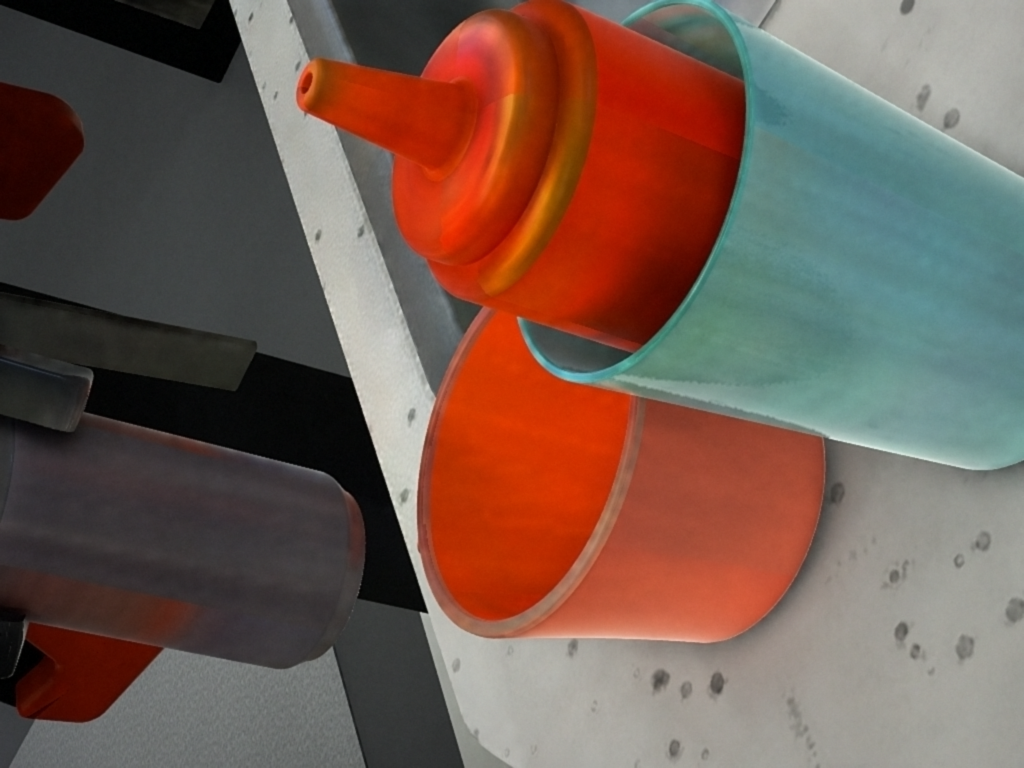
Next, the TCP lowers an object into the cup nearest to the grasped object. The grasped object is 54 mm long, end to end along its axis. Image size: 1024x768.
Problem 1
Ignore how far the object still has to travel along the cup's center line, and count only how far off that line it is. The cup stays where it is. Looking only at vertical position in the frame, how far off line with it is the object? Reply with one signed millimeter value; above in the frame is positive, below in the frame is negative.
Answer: -25.4 mm
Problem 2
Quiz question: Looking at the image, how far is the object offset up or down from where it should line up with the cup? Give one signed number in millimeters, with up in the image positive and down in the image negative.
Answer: -25.4 mm
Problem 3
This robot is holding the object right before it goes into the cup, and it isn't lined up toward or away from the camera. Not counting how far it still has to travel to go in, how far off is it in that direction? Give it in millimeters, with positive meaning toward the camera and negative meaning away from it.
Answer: +5.8 mm
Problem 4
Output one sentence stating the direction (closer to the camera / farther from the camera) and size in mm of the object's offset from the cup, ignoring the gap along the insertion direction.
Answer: The object is 5.8 mm closer to the camera.
